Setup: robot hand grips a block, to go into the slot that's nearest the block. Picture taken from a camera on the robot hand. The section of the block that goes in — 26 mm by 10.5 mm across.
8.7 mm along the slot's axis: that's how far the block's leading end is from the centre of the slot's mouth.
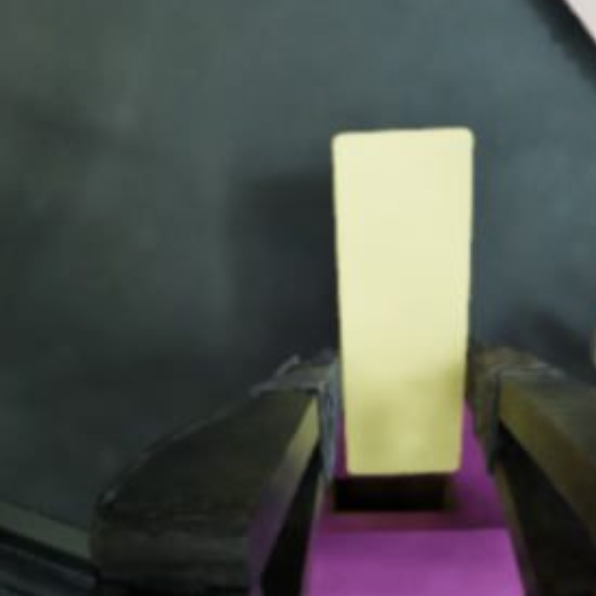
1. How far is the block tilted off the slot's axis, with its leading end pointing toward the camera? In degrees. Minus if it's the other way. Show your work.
If it were straight, the block would be seen about 50° from end-on
It's seen about 56° from end-on
Its rear end leans 56 - 50 = 6° away from the camera, so its leading end points toward the camera
Answer: 6
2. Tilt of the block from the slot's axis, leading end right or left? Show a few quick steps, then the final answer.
Leading end at (402, 463)
50 mm back along its center line: (401, 258)
If it were straight, that would be at (416, 267)
The difference has a component of 15.4 px left
At about 4.97 px/mm, that's 15.4 / 4.97 = 3.1 mm
Its rear end leans asin(3.1 / 50) = 4° that way, so its leading end points right
Answer: Right
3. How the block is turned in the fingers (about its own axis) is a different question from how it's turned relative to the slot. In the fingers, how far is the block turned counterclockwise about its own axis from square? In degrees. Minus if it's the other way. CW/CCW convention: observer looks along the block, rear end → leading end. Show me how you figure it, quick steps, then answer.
Across its leading end, its midline runs from (348, 464) to (456, 461)
Square in the fingers, that would run from (348, 465) to (456, 461)
So it's rolled about 1° clockwise
Answer: -1
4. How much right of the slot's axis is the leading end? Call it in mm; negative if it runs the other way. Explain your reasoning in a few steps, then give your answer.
Leading end at (402, 463), slot at (391, 494)
Gap along the axis ≈ 8.7 mm
Pushed straight in, it lands at (400, 490)
Its miss has a component of 8.2 px right
Scale that way ≈ 4.13 px/mm
Offset = 8.2 / 4.13 = 2.0 mm
Answer: 2.0
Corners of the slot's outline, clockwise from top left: (334, 477), (445, 477), (452, 510), (334, 512)
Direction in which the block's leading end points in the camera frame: [0.03, 0.94, 0.34]
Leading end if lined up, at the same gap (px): (393, 467)
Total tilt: 6°
